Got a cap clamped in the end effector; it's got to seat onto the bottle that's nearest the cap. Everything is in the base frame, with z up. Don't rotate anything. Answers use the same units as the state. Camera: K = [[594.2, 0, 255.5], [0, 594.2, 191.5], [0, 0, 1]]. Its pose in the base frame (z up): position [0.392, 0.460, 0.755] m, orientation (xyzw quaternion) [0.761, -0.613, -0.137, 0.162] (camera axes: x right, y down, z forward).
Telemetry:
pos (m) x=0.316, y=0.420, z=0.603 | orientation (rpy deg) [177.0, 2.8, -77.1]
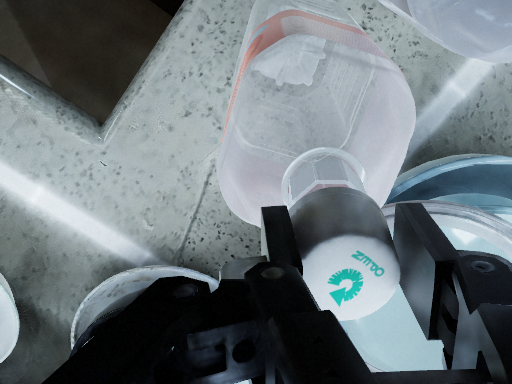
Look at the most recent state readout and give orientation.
[177.0, 2.8, -77.1]
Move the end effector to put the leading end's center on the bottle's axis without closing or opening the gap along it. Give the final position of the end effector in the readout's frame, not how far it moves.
x=0.312, y=0.418, z=0.603
